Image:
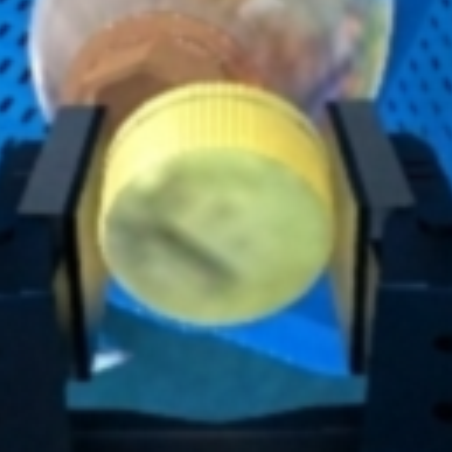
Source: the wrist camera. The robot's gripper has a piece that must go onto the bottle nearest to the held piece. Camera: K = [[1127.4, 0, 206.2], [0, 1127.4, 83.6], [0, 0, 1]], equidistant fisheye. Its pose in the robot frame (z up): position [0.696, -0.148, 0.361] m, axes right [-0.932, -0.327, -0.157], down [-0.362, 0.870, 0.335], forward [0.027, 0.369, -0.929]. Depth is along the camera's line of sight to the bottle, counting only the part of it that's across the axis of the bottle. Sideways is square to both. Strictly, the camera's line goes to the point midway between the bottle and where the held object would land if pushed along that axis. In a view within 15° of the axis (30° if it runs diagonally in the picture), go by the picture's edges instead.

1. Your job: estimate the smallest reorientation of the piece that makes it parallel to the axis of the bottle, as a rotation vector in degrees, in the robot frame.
[7, 12, 0]
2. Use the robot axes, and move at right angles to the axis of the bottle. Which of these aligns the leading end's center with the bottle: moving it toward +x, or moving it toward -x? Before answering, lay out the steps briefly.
Move to the right ≈ -10.8 mm, along [-1.00, 0.05, 0.00]
Move further from the camera ≈ 2.5 mm, along [0.05, 1.00, 0.00]
x: -10.8 × -1.0 + 2.5 × 0.05 = 10.9 mm
=> +x
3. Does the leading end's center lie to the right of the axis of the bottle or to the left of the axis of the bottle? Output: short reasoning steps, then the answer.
Leading end at (217, 179), bottle at (146, 146)
Gap along the axis ≈ 5.6 mm
Pushed straight on, it lands at (223, 162)
Its miss has a component of 77.4 px to the right
Scale that way ≈ 7.18 px/mm
Offset = 77.4 / 7.18 = 10.8 mm
=> right
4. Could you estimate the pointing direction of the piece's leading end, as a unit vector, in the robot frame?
[0.21, -0.12, -0.97]
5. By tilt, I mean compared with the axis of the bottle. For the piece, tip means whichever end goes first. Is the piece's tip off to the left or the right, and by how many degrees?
The left, 12°
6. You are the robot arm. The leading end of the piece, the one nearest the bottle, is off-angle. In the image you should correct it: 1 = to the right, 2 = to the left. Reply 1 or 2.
1
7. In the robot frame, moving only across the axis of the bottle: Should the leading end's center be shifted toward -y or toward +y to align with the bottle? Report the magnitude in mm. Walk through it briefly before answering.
Move to the right ≈ -10.8 mm, along [-1.00, 0.05, 0.00]
Move further from the camera ≈ 2.5 mm, along [0.05, 1.00, 0.00]
y: -10.8 × 0.05 + 2.5 × 1.0 = 2.0 mm
=> +y, 2.0 mm
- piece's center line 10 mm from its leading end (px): (218, 224)
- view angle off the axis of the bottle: 26°
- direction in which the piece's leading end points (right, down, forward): [-0.01, -0.50, 0.86]
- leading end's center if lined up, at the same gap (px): (137, 162)
